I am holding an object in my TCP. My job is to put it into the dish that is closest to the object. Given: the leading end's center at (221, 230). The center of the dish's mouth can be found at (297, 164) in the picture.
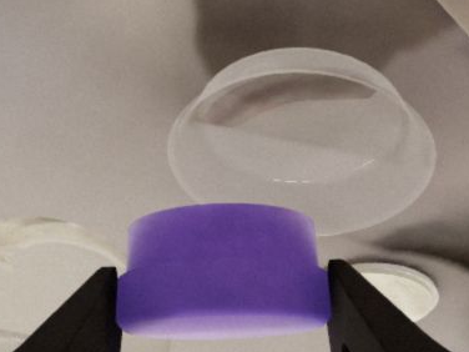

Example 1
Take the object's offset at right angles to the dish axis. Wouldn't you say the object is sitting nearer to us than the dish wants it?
Yes
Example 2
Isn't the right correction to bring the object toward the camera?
No
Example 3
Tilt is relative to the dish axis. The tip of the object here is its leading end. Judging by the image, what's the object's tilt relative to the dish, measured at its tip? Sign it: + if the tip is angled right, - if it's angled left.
-7°
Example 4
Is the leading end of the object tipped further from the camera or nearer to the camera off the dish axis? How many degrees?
Nearer, 17°
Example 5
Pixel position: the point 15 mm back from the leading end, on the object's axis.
(223, 308)
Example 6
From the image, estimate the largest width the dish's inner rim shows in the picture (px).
252 px
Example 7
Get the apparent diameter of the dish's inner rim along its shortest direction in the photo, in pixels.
156 px
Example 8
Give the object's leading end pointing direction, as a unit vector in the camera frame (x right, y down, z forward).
[-0.03, -0.89, 0.46]
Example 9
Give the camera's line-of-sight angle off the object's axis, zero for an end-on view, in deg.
75°
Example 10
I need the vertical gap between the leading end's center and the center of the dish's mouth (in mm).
20.3 mm
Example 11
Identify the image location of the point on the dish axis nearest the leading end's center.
(295, 243)
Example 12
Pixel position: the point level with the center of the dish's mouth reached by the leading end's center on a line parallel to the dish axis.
(231, 152)
